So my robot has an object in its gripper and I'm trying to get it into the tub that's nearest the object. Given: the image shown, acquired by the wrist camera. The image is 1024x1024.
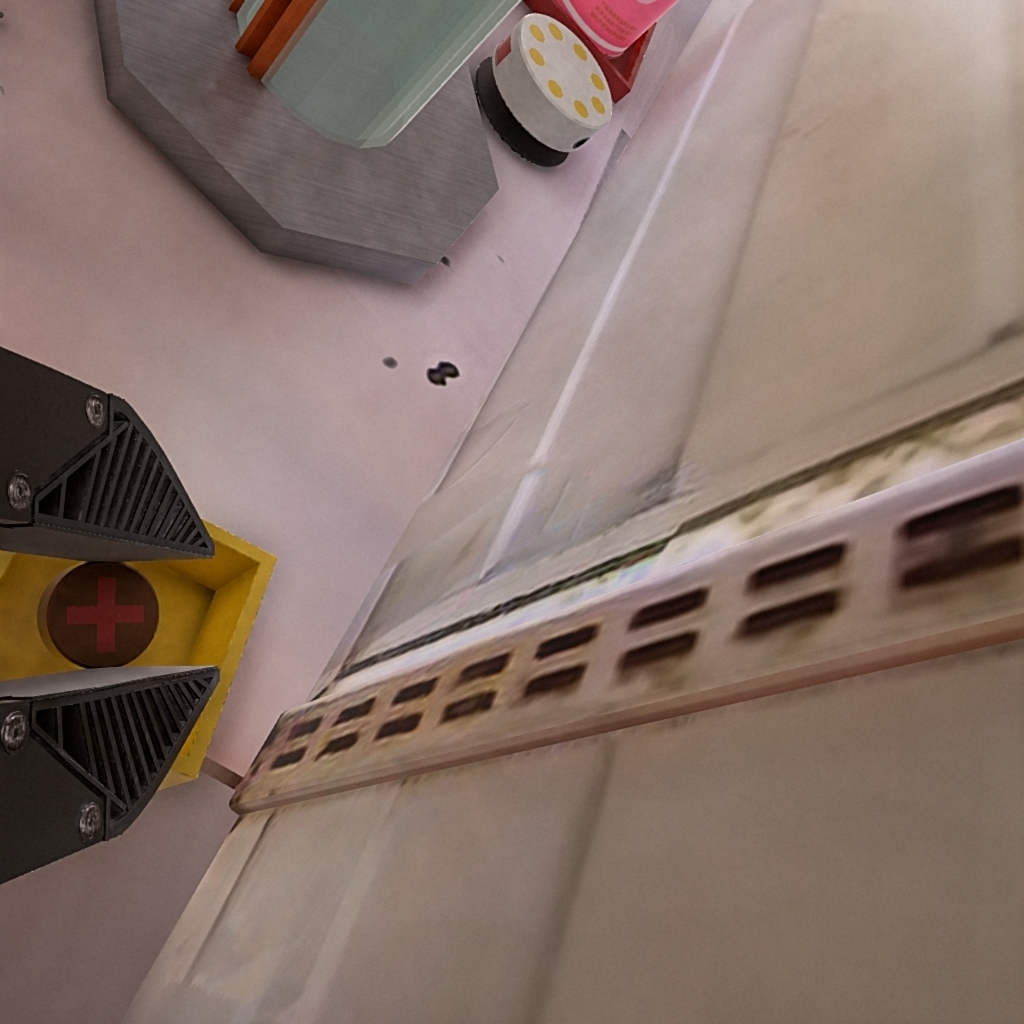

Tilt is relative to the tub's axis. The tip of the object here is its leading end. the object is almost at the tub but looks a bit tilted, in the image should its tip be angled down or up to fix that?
its tip should be angled down.
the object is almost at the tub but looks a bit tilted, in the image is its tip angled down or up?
its tip is angled up.
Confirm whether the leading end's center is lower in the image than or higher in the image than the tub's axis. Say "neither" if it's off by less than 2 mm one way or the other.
Lower
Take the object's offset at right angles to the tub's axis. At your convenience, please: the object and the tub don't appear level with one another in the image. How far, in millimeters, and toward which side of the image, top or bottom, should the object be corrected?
Toward the top, 6.4 mm
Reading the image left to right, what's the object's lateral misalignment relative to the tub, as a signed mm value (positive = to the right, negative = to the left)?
-9.4 mm
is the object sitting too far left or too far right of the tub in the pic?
too far left
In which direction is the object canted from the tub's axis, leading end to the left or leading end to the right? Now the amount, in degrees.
5° left
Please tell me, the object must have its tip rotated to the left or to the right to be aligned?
To the right.
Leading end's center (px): [93, 615]
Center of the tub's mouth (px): [125, 608]
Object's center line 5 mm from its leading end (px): [102, 614]
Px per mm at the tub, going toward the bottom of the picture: 4.2
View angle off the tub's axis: 24°
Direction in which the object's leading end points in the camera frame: [-0.69, 0.11, 0.71]
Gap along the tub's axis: 10.8 mm
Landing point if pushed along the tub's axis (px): [77, 627]
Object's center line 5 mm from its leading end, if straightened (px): [101, 609]
